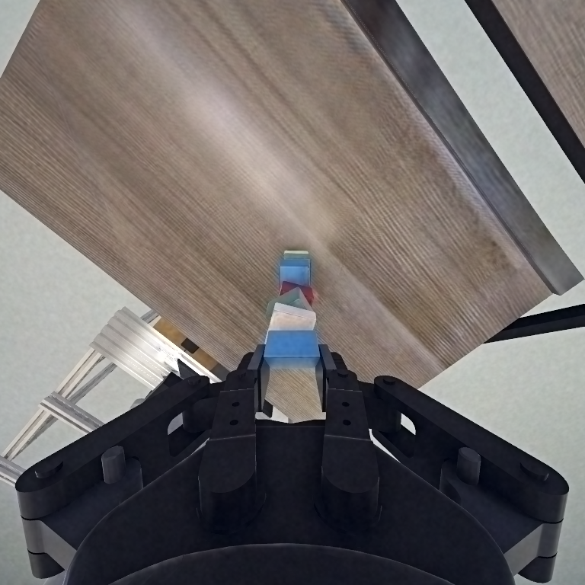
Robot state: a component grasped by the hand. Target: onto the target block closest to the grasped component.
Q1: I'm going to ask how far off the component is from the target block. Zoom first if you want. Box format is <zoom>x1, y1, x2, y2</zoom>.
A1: <zoom>230, 310, 360, 440</zoom>
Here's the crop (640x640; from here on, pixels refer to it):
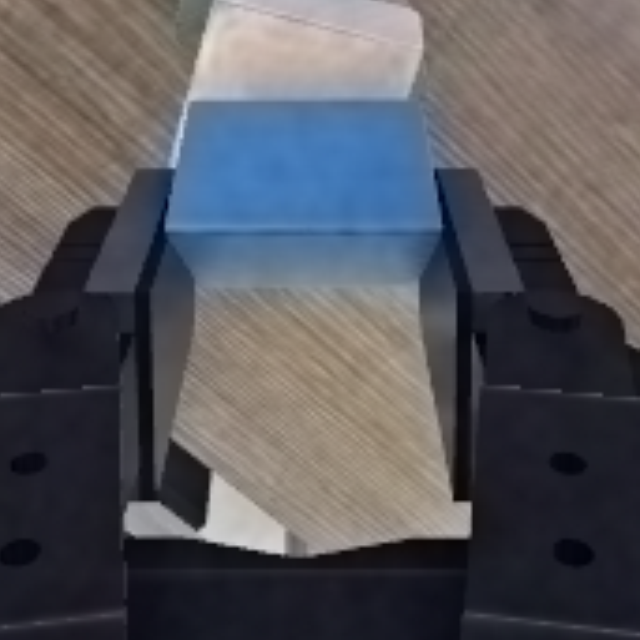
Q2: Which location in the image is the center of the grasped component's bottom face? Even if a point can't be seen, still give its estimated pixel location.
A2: (307, 190)
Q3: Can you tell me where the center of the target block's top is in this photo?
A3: (294, 113)
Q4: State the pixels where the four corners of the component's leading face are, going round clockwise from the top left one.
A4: (189, 94), (422, 93), (417, 281), (198, 282)
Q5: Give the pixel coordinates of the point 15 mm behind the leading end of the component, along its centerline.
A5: (306, 259)
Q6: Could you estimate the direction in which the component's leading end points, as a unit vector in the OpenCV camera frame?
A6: [0.01, -0.34, 0.94]
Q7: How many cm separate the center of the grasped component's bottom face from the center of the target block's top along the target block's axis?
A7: 1.74 cm
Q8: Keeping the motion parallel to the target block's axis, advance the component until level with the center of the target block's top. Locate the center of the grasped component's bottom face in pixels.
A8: (308, 126)
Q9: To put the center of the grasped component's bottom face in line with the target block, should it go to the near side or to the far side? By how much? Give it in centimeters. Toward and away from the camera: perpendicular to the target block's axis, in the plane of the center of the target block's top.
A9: 0.21 cm to the near side
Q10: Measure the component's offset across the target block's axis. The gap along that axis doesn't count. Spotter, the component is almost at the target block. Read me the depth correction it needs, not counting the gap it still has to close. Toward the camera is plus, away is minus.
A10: +2.1 mm
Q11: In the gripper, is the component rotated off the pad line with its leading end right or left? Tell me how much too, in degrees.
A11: 0.1 degrees right
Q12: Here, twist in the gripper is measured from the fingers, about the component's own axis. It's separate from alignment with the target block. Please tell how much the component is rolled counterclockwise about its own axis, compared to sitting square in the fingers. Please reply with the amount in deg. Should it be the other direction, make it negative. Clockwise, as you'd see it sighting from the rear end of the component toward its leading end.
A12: 0.2
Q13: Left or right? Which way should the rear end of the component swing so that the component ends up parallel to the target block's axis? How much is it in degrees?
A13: 0.1 degrees left
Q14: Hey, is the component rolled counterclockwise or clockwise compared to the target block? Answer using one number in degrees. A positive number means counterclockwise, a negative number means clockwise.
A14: 15.5
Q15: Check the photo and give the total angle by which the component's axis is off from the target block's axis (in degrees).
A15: 1.2
